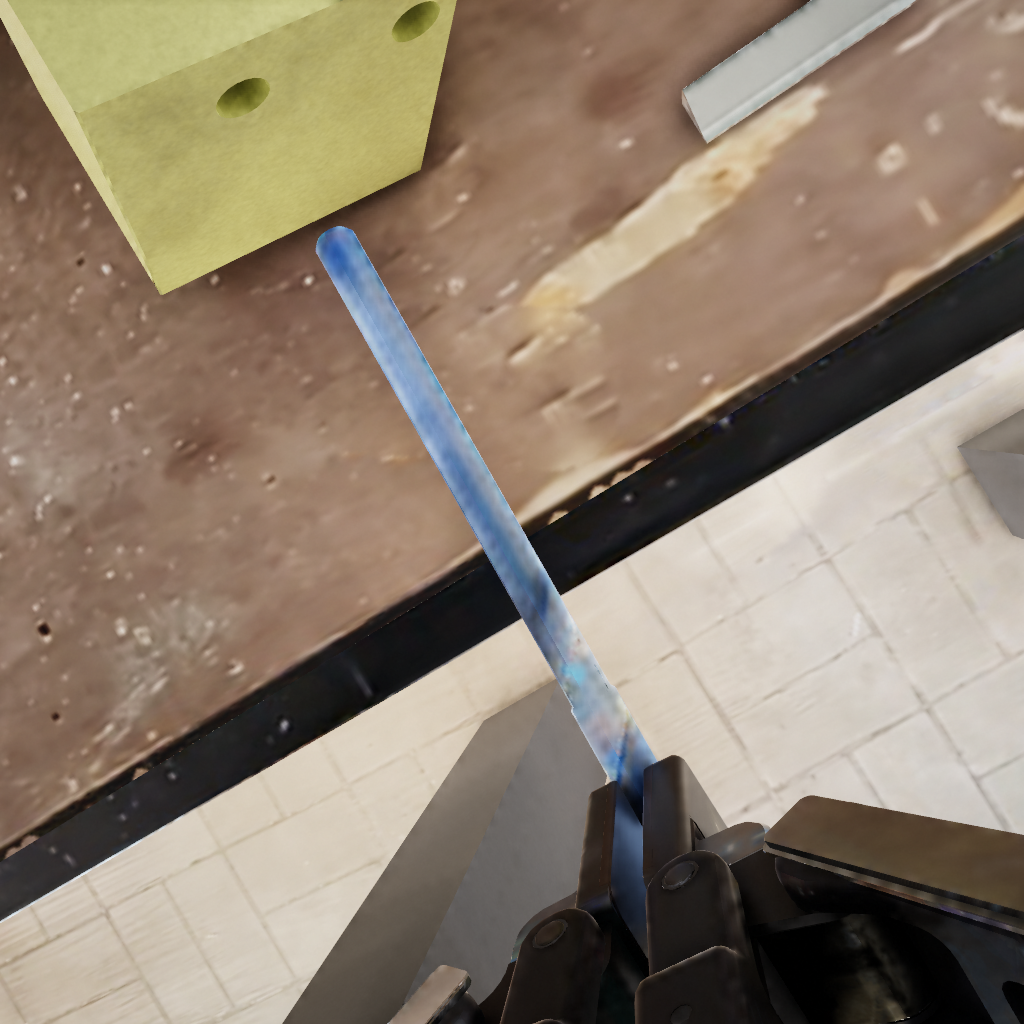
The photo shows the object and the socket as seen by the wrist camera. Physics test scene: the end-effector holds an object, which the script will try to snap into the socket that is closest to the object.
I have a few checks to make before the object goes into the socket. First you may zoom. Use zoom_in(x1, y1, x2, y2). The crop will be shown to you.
zoom_in(90, 0, 520, 430)
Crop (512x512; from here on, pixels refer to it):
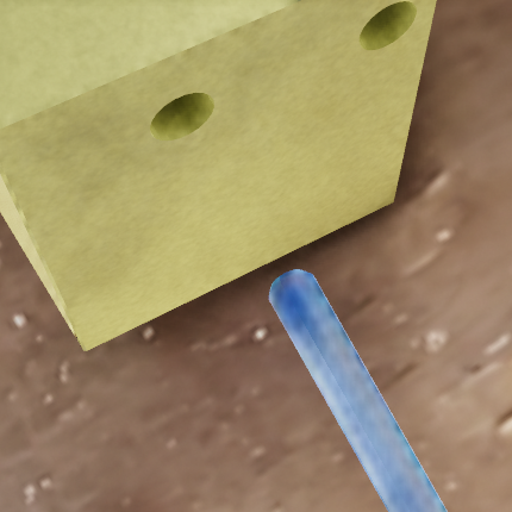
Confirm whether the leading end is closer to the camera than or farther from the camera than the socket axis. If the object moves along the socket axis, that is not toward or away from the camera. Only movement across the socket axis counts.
Closer
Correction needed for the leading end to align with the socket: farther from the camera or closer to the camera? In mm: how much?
Farther, 3.5 mm
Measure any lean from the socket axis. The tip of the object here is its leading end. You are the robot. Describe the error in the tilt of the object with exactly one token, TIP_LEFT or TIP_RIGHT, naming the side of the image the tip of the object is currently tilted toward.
TIP_RIGHT
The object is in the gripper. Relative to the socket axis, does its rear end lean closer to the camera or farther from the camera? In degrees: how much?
Closer, 3.2°
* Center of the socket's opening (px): (182, 117)
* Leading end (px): (287, 280)
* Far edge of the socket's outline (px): (191, 132)
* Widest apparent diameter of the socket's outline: 71 px
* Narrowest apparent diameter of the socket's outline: 37 px
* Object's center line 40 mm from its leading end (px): (411, 501)
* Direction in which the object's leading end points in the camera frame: [-0.49, -0.87, 0.06]
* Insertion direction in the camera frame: [-0.52, -0.86, 0.01]
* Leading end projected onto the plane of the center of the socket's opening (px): (181, 104)
